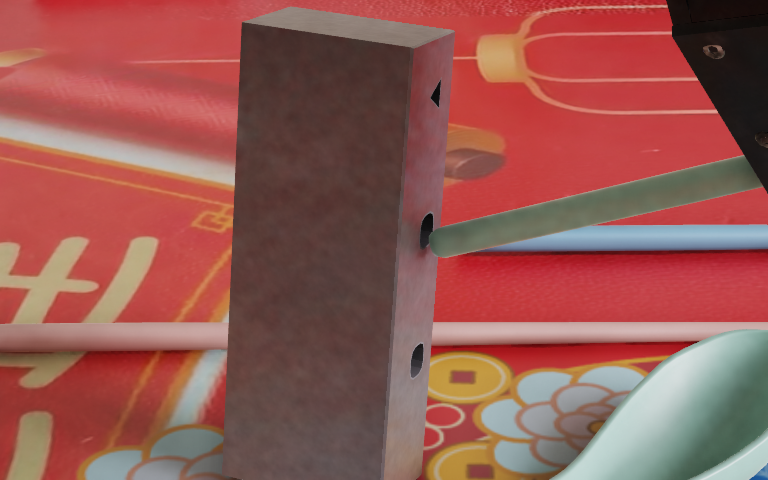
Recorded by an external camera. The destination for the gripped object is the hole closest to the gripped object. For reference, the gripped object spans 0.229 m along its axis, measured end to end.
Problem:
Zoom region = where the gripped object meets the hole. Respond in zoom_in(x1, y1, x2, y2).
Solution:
zoom_in(390, 180, 560, 350)
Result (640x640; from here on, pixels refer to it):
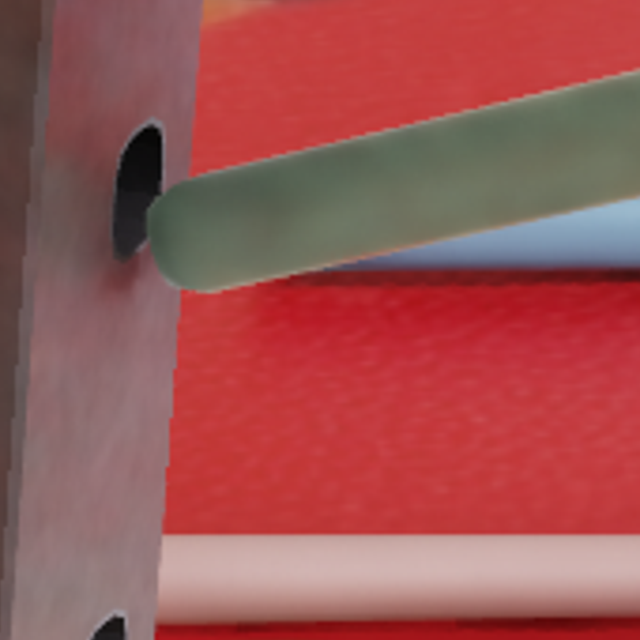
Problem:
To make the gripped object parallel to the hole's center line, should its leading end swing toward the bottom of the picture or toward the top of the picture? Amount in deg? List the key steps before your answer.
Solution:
Leading end at (171, 241)
20 mm back along its center line: (458, 175)
If it were straight, that would be at (535, 309)
The difference has a component of 117.5 px toward the top of the picture
At about 19.84 px/mm, that's 117.5 / 19.84 = 5.9 mm
Its rear end leans asin(5.9 / 20) = 17° that way, so its leading end points toward the bottom of the picture
=> 17° up
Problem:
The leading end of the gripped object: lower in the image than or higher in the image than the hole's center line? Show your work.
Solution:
Leading end at (171, 241), hole at (138, 190)
Gap along the axis ≈ 2.6 mm
Pushed straight in, it lands at (124, 232)
Its miss has a component of 44.2 px toward the bottom of the picture
Scale that way ≈ 19.22 px/mm
Offset = 44.2 / 19.22 = 2.3 mm
=> Lower
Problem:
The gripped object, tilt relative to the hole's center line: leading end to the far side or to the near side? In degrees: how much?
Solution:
25° to the far side
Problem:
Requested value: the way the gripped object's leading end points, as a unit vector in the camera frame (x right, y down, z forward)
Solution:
[-0.70, 0.17, 0.70]
